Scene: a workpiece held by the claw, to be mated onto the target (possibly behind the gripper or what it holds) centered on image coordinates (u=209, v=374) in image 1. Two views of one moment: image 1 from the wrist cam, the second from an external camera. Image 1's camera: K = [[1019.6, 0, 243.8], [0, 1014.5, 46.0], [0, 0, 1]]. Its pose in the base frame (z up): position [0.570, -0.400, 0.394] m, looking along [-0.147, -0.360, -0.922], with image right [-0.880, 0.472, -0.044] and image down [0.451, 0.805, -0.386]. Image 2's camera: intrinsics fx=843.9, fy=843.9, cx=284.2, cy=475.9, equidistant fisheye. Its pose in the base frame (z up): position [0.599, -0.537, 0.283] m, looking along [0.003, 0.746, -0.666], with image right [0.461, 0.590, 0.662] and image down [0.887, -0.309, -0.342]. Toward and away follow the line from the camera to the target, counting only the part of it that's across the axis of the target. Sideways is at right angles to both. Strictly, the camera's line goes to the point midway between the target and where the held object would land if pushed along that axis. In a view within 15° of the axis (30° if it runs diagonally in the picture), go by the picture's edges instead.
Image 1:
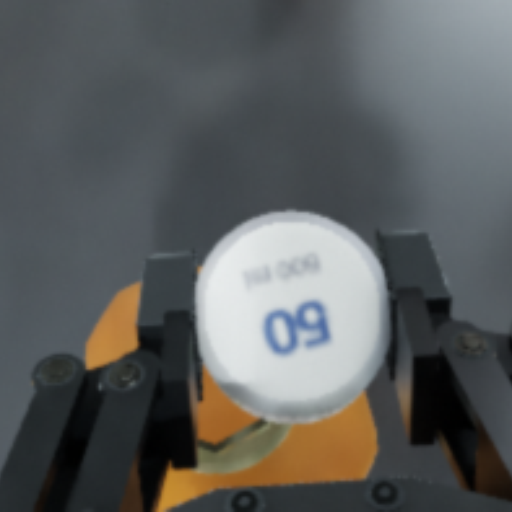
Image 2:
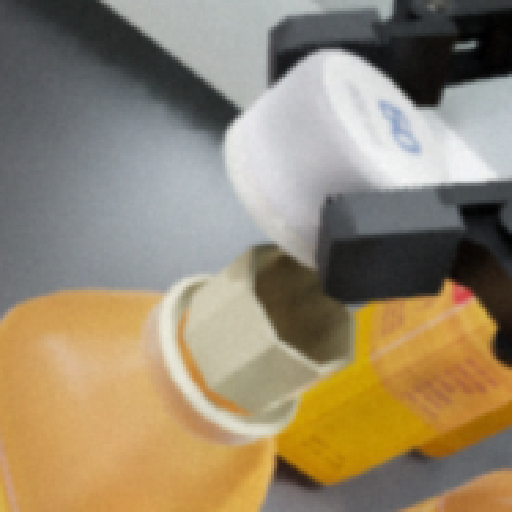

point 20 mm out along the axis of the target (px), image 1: [200, 363]
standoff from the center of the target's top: 9.4 mm
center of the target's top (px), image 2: [304, 304]
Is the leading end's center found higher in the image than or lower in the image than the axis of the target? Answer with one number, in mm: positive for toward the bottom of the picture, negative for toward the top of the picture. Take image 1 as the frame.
-7.2
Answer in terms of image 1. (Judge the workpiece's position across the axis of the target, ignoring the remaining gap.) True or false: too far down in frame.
False
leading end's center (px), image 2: [299, 193]
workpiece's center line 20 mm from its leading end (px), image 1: [292, 308]
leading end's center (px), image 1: [291, 326]
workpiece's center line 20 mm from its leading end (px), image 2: [384, 125]
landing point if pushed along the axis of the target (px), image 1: [291, 333]
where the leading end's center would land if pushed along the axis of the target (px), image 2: [262, 222]
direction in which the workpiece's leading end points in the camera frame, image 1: [0.04, 0.39, 0.92]
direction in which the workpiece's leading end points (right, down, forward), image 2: [-0.66, 0.35, 0.67]
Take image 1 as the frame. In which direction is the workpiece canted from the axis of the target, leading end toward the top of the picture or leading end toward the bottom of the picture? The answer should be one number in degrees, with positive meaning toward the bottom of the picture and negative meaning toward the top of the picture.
0
